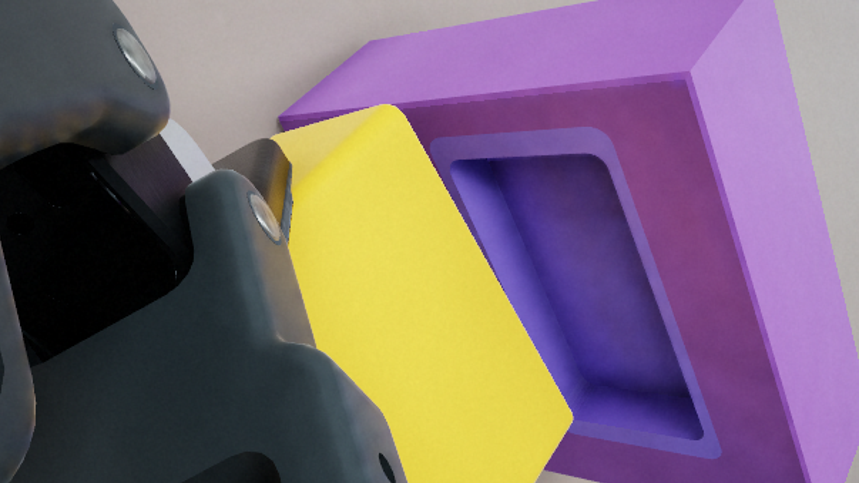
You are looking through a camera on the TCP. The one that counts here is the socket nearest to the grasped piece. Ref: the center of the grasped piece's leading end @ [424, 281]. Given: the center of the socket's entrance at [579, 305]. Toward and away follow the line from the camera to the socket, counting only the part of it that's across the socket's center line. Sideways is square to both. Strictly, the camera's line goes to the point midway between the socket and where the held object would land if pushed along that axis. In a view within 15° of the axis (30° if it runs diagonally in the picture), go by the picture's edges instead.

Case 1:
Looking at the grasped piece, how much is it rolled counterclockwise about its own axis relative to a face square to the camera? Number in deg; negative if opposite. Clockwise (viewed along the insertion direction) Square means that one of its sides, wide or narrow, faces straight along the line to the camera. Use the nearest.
-30

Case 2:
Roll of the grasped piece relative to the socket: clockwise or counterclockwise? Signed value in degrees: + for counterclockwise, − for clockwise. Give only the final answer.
6

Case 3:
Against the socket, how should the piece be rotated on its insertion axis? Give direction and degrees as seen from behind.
Clockwise 6°

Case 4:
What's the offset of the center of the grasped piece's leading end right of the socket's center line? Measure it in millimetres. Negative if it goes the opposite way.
-23.2

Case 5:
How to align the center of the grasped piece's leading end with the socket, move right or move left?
right

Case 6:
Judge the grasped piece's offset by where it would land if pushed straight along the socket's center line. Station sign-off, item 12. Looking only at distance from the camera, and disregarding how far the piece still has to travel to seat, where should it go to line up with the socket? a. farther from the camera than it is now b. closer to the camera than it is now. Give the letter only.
a

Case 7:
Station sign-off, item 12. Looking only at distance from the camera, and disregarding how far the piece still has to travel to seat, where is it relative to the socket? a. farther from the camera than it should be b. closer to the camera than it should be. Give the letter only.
b

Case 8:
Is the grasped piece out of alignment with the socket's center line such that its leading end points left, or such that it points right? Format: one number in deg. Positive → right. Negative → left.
-1
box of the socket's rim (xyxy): [444, 152, 707, 442]
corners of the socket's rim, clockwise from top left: [444, 160], [602, 152], [707, 442], [563, 417]
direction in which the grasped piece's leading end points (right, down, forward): [0.51, -0.60, 0.61]
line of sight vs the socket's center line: 52 deg
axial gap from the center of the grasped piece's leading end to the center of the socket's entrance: 20.1 mm
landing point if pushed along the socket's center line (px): [487, 209]
